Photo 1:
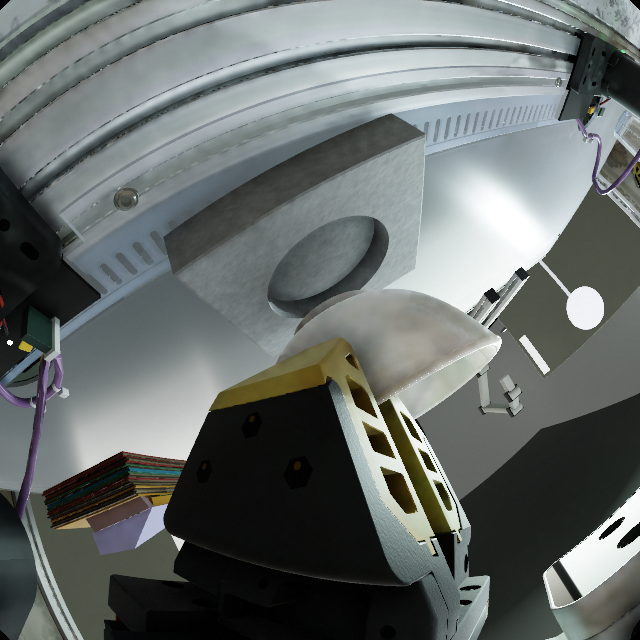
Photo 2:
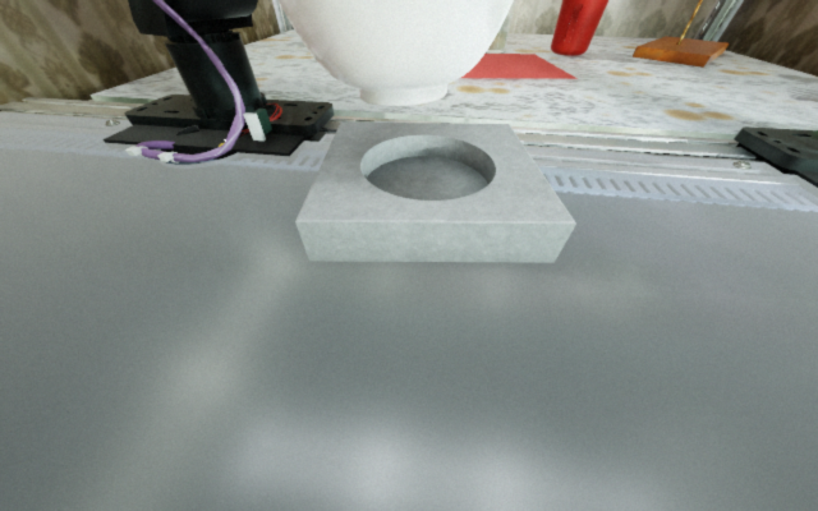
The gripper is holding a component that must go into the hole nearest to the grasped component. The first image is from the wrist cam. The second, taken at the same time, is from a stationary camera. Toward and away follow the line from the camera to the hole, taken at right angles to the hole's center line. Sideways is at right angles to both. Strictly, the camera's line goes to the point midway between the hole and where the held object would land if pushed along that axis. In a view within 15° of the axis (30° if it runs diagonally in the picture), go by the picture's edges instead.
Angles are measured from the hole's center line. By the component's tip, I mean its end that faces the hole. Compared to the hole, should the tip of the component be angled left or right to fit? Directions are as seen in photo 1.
Left.
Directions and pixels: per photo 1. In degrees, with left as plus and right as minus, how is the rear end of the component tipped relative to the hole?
+3°
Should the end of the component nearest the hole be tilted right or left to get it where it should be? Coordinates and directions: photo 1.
left
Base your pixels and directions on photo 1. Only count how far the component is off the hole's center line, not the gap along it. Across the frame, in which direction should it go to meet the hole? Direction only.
right
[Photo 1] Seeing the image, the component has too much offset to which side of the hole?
The left
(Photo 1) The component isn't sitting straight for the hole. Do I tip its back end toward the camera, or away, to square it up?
Away
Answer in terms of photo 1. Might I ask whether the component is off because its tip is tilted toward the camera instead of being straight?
No
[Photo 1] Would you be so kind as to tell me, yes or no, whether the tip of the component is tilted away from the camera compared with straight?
Yes
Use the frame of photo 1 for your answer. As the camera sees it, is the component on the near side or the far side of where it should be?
the near side
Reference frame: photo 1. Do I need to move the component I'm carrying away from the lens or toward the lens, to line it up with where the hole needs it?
I need to move it away from the lens.
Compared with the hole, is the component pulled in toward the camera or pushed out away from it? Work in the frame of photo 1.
Pulled in
